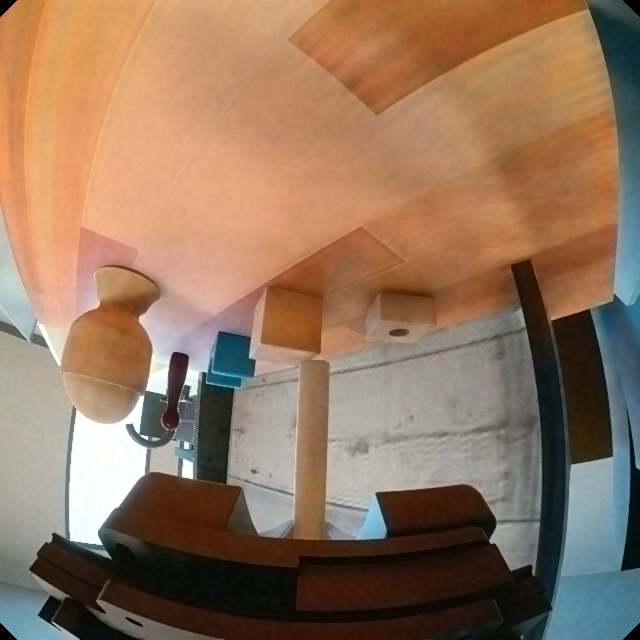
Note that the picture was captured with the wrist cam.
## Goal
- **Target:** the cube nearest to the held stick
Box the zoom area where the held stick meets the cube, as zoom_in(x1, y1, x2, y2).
zoom_in(200, 290, 420, 510)
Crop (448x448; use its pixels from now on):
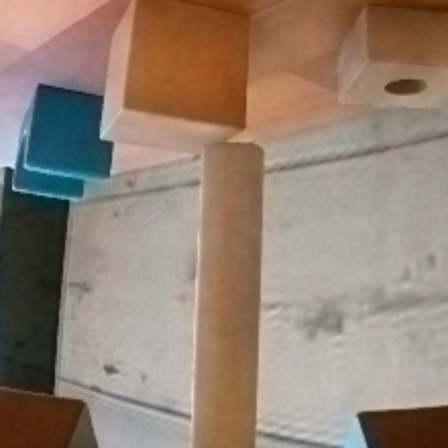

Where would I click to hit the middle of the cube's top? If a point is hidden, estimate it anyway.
(168, 135)

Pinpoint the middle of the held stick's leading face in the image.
(233, 148)

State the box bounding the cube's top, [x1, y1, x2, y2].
[98, 109, 247, 156]

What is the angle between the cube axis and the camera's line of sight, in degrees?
74°

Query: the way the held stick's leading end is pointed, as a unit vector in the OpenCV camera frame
[0.02, -0.94, 0.34]

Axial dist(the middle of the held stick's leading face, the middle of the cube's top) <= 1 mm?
yes

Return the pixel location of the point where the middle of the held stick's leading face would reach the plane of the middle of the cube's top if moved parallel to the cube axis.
(233, 144)

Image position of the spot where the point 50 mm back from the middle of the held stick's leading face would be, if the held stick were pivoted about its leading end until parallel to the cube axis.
(224, 351)

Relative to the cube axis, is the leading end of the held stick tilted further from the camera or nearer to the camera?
nearer

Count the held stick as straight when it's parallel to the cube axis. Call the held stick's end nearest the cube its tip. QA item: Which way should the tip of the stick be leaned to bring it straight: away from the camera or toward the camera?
The tip should be leaned 4° away from the camera.

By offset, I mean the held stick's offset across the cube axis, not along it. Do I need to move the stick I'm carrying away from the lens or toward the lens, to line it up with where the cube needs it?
I need to move it toward the lens.

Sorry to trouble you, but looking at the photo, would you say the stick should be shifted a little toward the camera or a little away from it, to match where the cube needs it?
toward

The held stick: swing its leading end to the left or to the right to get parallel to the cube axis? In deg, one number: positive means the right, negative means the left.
+1

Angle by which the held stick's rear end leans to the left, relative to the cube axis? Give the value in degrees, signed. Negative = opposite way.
-1
